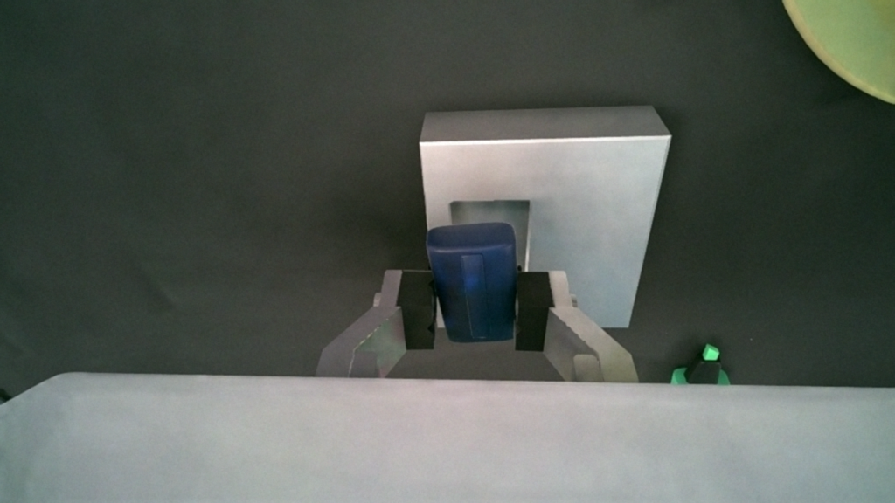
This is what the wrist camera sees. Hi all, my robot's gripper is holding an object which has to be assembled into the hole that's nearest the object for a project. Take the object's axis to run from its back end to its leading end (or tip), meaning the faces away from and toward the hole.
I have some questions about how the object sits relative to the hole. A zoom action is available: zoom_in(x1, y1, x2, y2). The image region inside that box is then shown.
zoom_in(370, 130, 630, 390)
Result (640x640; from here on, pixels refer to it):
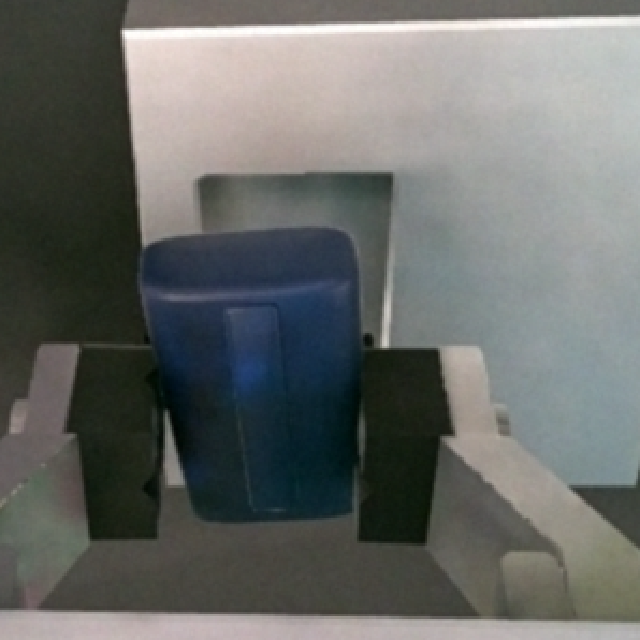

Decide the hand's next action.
Twist the object 4° clockwise, as seen from its back end. Move the object 4.6 mm right and 4.3 mm to the far side. Then push it straight in.

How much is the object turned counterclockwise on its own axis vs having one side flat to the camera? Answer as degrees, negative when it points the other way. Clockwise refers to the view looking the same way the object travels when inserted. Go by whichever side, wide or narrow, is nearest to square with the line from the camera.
6
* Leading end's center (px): [260, 348]
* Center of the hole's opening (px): [296, 296]
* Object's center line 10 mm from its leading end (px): [259, 402]
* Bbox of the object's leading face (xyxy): [152, 219, 358, 459]
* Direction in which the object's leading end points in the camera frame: [0.05, -0.61, 0.79]
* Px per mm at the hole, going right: 7.3
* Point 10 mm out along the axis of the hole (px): [297, 343]

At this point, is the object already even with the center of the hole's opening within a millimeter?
No
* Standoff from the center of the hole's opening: 16.1 mm
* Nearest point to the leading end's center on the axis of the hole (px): [297, 374]
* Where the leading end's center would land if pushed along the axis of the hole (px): [262, 271]
